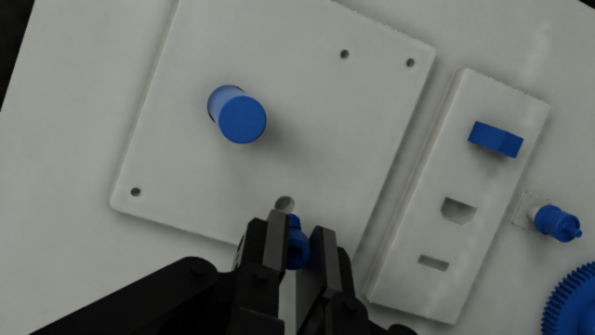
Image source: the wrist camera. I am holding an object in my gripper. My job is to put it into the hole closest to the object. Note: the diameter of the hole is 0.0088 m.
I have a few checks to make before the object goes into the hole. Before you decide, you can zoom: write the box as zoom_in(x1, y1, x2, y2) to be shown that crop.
zoom_in(230, 150, 330, 250)
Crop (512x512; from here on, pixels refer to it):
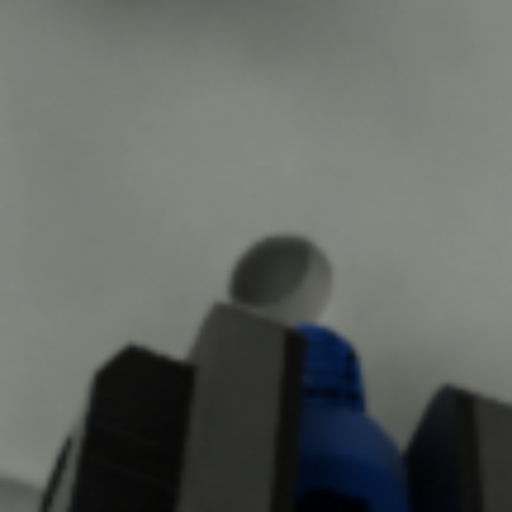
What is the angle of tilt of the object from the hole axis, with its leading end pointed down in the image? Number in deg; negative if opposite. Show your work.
Leading end at [308, 369]
20 mm back along its center line: [318, 482]
If it were straight, that would be at [368, 455]
The difference has a component of 24.4 px down in the image
At about 12.94 px/mm, that's 24.4 / 12.94 = 1.9 mm
Its tail end leans asin(1.9 / 20) = 5° that way, so its leading end points up in the image
Final answer: -5
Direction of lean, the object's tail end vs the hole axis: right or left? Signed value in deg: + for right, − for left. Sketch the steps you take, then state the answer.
Leading end at [308, 369]
20 mm back along its center line: [318, 482]
If it were straight, that would be at [368, 455]
The difference has a component of 48.5 px left
At about 13.4 px/mm, that's 48.5 / 13.4 = 3.6 mm
Its tail end leans asin(3.6 / 20) = 10° that way, so its leading end points right
Final answer: -10
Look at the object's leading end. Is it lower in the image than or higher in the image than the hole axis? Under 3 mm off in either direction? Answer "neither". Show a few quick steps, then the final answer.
Leading end at [308, 369], hole at [282, 287]
Gap along the axis ≈ 16.7 mm
Pushed straight in, it lands at [265, 307]
Its miss has a component of 19.6 px down in the image
Scale that way ≈ 11.22 px/mm
Offset = 19.6 / 11.22 = 1.7 mm
Final answer: neither
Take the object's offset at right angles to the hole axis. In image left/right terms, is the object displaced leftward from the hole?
Yes
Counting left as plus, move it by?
-1.5 mm
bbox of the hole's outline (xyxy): [231, 236, 333, 336]
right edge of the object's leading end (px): [360, 369]
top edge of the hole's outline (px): [282, 236]
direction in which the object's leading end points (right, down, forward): [-0.05, -0.32, 0.95]
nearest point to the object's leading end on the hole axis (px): [326, 347]
